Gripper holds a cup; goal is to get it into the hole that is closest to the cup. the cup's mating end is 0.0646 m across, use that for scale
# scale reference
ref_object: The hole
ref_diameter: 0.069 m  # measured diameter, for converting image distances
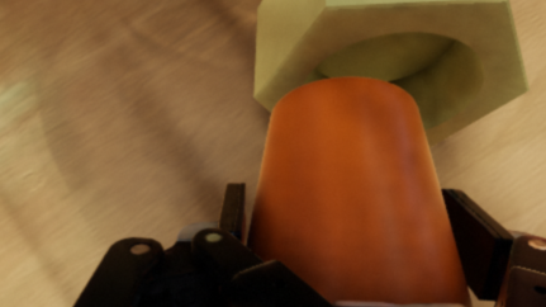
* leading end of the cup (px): (341, 111)
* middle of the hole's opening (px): (387, 95)
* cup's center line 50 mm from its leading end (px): (345, 235)
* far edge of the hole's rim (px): (388, 138)
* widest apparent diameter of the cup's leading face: 139 px
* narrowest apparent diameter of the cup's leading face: 66 px
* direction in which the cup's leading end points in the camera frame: [0.05, -0.93, 0.37]
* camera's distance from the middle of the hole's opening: 18.0 cm
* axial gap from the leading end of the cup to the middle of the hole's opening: 5.6 mm
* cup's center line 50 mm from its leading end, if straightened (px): (350, 231)
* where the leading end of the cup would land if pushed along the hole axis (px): (341, 99)
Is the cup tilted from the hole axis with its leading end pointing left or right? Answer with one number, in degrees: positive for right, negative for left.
2
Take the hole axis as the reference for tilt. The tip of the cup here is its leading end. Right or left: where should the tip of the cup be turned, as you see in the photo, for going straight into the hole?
left
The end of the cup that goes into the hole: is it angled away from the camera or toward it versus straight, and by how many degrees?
Toward the camera, 5°
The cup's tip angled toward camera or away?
toward
